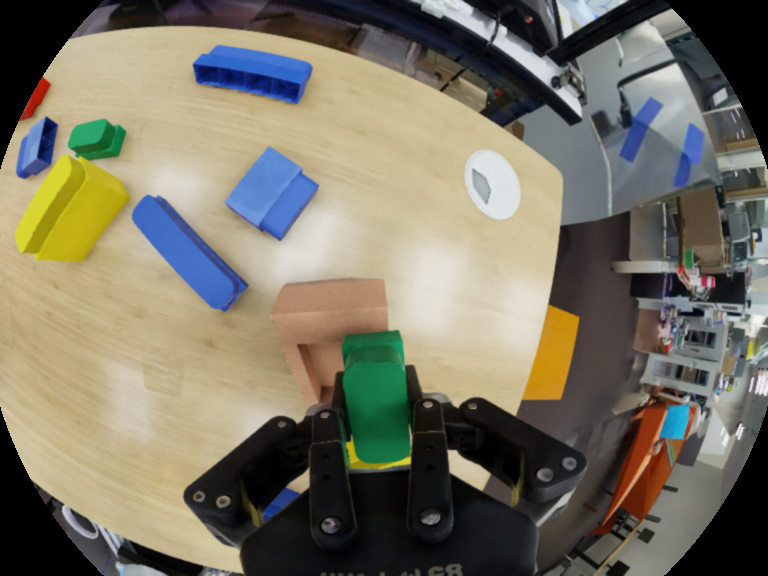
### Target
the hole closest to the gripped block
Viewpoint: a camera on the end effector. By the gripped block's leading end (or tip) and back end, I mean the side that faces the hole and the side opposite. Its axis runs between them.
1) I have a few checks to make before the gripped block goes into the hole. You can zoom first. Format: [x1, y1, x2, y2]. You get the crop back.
[260, 260, 500, 500]
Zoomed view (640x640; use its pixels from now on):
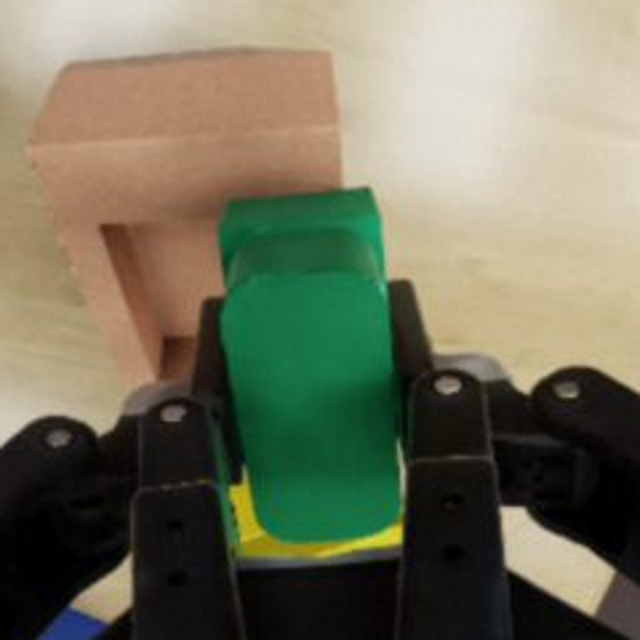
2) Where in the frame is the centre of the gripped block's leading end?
x=313, y=325
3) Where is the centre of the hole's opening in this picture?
x=193, y=312
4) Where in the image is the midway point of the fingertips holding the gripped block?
x=313, y=330
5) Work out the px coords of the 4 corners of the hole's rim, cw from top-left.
x=97, y=224, x=242, y=216, x=273, y=380, x=157, y=384
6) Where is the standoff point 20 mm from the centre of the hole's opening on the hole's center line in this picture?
x=188, y=377
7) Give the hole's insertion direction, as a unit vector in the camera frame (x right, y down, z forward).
[-0.06, -0.54, 0.84]
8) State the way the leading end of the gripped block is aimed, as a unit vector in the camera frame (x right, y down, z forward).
[-0.04, -0.13, 0.99]
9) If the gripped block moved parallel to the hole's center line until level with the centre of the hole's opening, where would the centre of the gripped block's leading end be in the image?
x=310, y=274
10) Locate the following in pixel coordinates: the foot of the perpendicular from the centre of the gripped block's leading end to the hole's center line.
x=189, y=362
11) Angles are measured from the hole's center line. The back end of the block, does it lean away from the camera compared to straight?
No
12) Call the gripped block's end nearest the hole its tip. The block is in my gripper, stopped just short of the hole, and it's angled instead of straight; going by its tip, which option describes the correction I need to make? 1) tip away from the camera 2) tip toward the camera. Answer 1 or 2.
2
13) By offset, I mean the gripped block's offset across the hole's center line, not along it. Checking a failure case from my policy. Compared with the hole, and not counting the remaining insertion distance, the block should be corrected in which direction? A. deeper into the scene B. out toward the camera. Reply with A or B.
A
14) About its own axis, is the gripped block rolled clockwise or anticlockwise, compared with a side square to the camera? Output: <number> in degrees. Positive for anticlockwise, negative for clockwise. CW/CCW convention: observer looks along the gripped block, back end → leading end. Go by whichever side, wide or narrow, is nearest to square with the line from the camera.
4.1
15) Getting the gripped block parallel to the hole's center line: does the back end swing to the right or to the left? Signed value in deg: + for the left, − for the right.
-3.3
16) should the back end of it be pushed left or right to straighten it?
right
